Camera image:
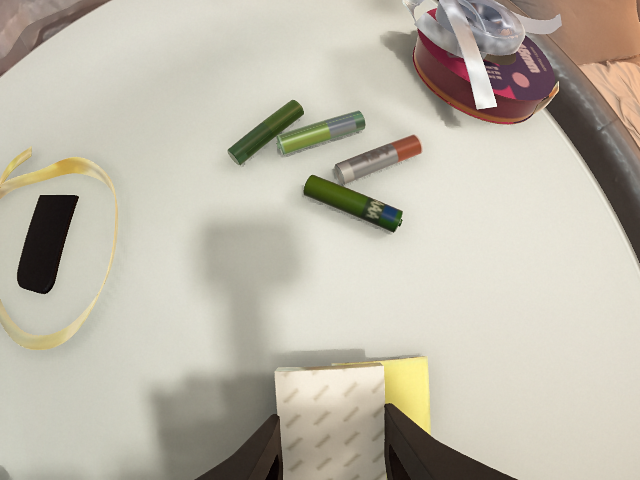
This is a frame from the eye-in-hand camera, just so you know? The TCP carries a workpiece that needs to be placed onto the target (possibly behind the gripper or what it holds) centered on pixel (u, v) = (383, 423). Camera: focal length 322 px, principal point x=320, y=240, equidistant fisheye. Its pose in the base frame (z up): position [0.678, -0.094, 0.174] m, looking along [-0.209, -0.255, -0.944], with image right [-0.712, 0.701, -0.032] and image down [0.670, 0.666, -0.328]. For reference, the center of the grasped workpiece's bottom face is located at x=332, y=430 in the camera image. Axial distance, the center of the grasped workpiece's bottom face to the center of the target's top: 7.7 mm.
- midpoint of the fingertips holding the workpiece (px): x=332, y=422
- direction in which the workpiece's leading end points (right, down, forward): [0.02, 0.21, 0.98]
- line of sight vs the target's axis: 16°
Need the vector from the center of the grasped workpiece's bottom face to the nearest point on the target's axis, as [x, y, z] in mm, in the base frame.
[-14.0, 13.5, 0.0]
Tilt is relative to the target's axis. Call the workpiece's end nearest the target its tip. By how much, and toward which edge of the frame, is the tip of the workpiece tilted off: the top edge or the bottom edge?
7° toward the top edge
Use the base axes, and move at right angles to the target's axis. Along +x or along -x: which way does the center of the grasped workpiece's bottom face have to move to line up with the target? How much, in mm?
-x, 14.0 mm
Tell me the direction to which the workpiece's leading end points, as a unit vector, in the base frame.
[-0.08, -0.09, -0.99]
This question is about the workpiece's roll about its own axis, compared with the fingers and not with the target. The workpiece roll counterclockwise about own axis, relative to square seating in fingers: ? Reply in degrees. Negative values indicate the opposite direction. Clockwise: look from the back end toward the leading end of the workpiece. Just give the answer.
1
